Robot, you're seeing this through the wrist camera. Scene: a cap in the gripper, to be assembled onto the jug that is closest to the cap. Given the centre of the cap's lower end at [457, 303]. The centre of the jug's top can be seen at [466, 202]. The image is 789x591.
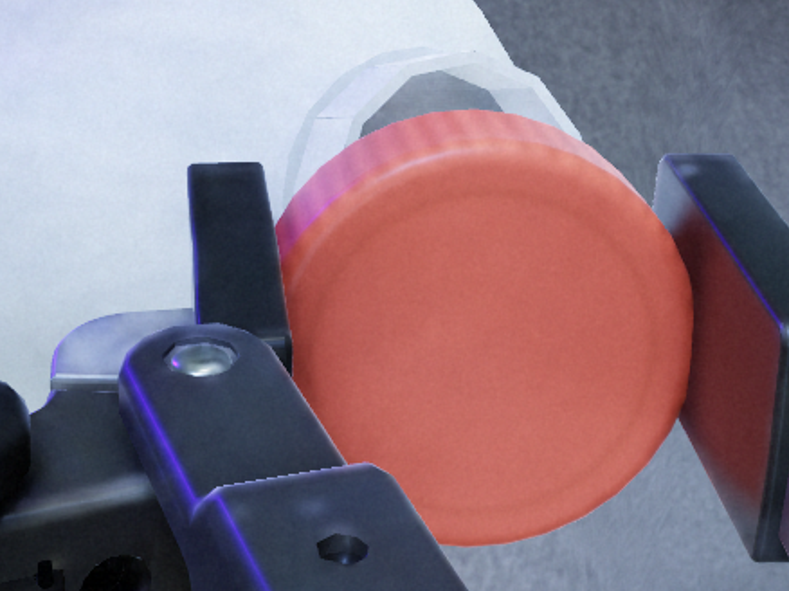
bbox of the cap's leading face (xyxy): [254, 107, 661, 487]
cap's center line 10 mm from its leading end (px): [475, 343]
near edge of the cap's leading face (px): [258, 261]
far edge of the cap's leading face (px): [653, 344]
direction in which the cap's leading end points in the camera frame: [-0.01, -0.27, 0.96]
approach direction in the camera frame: [-0.39, 0.01, 0.92]
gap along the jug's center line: 21 mm
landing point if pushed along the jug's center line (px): [350, 287]

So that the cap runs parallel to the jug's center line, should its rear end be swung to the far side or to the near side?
far side

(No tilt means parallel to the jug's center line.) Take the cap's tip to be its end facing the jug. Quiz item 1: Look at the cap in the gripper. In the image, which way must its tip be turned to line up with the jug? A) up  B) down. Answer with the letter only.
B

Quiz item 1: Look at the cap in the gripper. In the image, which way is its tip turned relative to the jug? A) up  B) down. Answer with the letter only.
A

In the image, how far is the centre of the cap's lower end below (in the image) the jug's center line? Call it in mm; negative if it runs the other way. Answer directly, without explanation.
11

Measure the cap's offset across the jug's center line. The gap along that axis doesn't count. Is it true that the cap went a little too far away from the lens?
No

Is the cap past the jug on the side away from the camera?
No
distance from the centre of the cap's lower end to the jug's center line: 17 mm
